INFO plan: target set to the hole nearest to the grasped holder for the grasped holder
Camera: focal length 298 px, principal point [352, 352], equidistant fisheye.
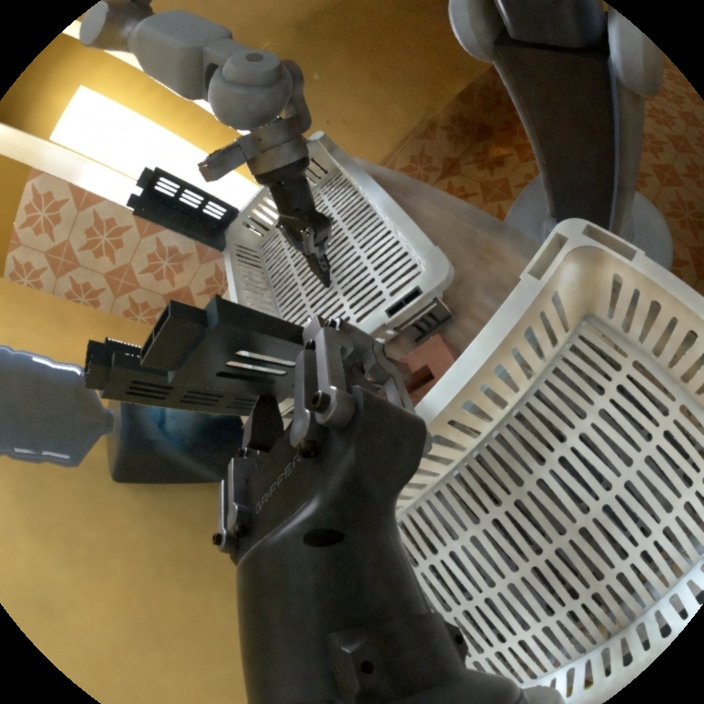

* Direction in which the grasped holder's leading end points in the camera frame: [0.56, 0.18, 0.81]
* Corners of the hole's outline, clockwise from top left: [383, 392], [426, 363], [434, 377], [389, 406]
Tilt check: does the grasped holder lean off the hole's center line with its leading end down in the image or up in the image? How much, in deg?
Up, 2°
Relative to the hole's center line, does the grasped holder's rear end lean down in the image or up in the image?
Down
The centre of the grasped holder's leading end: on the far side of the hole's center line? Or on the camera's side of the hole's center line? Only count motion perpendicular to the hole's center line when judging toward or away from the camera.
Far side
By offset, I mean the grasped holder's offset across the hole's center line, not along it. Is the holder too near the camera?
No
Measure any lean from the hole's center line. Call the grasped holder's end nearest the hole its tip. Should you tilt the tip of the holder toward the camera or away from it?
toward
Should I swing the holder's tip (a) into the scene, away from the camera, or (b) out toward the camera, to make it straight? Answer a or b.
b
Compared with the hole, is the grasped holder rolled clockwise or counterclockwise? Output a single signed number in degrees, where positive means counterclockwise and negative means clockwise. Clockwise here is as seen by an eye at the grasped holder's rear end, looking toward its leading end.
-2
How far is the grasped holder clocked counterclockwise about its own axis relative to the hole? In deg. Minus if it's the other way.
-2
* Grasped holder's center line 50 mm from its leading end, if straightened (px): [369, 378]
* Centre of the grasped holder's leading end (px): [395, 385]
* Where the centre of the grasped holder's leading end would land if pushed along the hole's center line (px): [397, 386]
